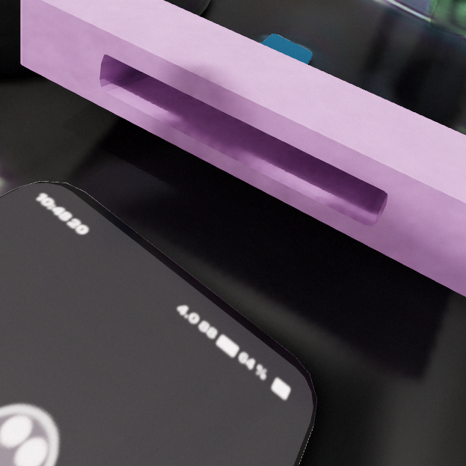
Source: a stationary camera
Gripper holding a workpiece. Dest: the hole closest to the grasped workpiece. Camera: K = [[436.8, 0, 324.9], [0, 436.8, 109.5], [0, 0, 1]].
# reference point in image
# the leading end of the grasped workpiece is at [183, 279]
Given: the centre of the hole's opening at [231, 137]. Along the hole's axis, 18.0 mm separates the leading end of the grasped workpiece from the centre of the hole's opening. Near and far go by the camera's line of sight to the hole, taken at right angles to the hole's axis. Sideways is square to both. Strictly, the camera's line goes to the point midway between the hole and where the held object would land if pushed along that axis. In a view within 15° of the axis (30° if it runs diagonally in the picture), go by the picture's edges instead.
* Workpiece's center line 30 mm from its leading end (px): [57, 414]
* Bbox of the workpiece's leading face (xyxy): [64, 175, 316, 386]
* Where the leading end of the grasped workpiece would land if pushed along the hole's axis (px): [229, 230]
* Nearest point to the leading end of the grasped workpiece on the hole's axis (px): [180, 173]
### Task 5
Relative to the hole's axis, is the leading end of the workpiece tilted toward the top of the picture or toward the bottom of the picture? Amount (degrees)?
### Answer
0°
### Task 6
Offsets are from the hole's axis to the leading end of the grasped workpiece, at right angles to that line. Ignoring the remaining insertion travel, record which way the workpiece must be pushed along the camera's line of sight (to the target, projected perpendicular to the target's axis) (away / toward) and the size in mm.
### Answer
Toward, 20.0 mm
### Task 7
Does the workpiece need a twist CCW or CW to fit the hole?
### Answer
It needs a 12° twist CCW.
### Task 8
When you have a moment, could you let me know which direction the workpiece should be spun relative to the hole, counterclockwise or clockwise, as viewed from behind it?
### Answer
Counterclockwise
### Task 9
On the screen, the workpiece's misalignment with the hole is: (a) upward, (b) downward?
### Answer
(b) downward
